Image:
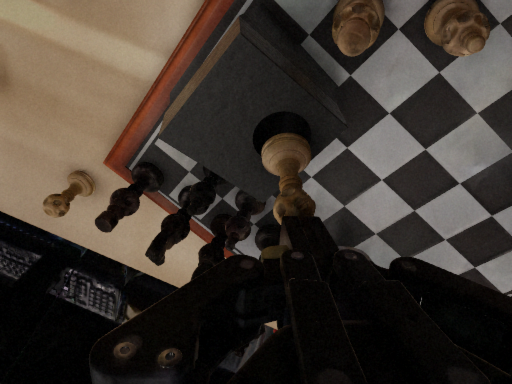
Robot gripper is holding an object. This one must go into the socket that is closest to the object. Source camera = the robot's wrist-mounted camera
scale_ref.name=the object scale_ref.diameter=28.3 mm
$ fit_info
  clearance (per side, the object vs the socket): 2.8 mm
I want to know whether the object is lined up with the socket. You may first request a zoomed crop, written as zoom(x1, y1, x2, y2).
zoom(200, 50, 390, 240)
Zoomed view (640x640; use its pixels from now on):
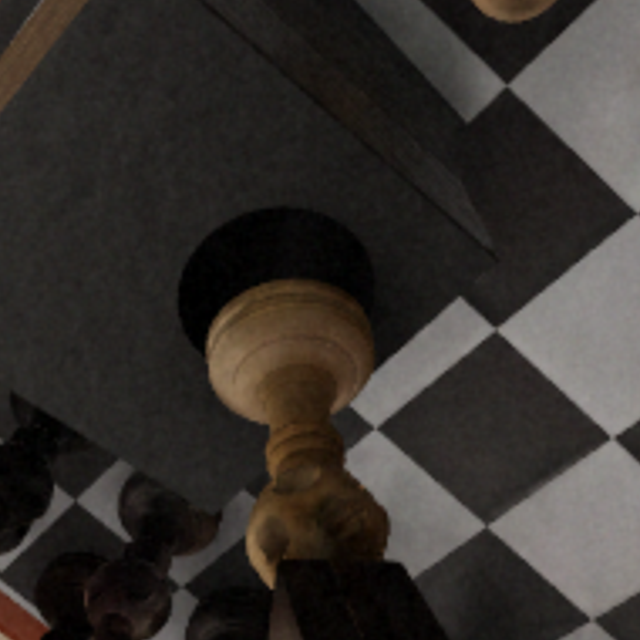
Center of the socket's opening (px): [276, 297]
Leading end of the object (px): [287, 339]
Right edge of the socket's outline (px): [374, 275]
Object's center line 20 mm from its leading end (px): [300, 422]
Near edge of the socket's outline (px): [257, 209]
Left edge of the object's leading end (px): [207, 354]
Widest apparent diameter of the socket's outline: 200 px
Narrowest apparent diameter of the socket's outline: 169 px
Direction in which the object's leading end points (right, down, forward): [-0.04, -0.75, 0.66]
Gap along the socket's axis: 2.6 mm
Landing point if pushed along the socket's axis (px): [286, 331]
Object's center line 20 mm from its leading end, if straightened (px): [302, 408]

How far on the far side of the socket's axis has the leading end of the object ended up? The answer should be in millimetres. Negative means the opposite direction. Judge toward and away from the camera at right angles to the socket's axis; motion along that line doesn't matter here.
7.1

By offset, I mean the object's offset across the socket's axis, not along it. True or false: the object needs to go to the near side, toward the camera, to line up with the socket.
True

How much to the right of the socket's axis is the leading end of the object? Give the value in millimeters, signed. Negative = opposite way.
0.4

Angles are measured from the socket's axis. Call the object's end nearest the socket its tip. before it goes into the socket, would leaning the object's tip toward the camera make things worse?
yes

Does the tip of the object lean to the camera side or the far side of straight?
It leans to the camera side, by 9°.

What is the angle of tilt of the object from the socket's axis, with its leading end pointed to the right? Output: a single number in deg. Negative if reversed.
3

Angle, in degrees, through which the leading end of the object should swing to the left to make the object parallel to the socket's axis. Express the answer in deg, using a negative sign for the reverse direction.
3
